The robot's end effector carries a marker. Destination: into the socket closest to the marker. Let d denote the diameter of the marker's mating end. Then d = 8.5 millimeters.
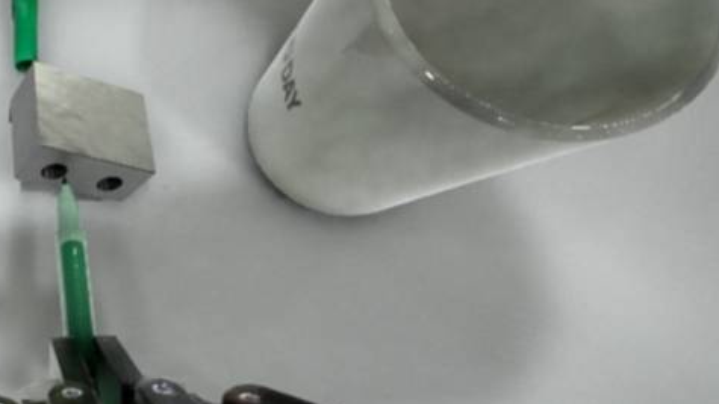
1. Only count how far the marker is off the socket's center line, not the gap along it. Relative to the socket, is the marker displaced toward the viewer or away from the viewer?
Away from the viewer
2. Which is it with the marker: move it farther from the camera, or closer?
Move it closer to the camera, 2.8 mm.
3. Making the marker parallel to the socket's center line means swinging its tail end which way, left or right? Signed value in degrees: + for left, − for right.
0
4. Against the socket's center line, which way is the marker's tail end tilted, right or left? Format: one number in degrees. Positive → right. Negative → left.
0
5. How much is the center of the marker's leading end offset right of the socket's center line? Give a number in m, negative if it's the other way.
0.0035
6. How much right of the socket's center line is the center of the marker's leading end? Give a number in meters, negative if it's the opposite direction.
0.0035
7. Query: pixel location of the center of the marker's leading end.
(64, 175)
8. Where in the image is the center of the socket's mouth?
(54, 171)
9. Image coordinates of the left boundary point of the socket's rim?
(40, 173)
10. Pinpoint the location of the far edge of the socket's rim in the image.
(55, 179)
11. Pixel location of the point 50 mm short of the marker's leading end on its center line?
(76, 299)
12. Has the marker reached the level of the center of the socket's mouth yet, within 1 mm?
yes
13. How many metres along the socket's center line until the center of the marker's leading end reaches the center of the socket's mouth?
0.0001 m
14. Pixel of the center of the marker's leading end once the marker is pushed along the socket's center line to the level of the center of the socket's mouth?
(64, 174)
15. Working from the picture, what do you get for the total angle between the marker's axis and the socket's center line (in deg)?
1 degree
